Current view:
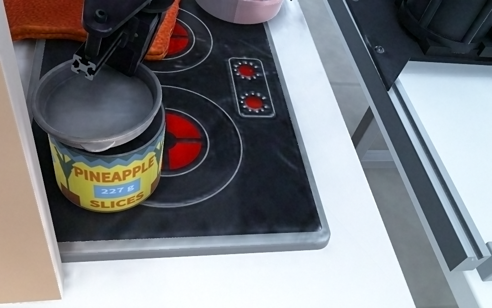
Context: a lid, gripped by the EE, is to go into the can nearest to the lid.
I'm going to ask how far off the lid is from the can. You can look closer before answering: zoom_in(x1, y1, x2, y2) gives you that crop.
zoom_in(0, 0, 260, 260)
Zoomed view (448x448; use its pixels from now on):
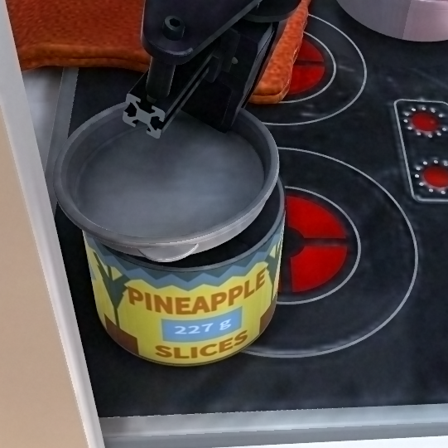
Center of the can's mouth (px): (185, 194)
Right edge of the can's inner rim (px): (280, 192)
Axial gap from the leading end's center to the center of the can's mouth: 7.2 mm
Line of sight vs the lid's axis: 46°

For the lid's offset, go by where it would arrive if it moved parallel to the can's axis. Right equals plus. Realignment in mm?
3.5 mm

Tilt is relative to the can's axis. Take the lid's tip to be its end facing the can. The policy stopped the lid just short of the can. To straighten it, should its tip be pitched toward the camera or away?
Its tip should be pitched away from the camera.
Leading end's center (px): (173, 185)

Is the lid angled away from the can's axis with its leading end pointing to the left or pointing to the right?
Right

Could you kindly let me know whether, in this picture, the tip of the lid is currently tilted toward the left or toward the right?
The tip is tilted toward the right.
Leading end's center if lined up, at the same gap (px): (184, 178)
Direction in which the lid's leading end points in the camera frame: [-0.08, 0.64, 0.77]
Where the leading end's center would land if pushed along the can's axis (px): (174, 201)

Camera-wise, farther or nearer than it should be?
Nearer

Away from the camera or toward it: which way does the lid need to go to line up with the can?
away
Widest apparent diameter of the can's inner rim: 195 px
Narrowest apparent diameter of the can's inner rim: 136 px
